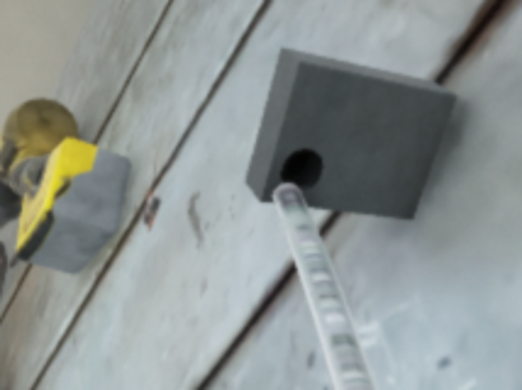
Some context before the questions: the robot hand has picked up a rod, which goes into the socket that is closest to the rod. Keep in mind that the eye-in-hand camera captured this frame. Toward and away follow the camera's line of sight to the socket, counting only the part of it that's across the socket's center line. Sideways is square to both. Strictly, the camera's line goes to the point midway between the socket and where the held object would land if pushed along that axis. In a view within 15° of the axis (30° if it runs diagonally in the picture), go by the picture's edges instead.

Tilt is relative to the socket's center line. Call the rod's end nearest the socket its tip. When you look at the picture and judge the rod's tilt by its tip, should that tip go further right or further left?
The tip should go further left.
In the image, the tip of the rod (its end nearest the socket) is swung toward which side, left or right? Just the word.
right
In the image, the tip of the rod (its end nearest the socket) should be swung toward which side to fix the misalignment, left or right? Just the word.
left
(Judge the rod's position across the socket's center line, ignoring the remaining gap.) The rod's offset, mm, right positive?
-9 mm
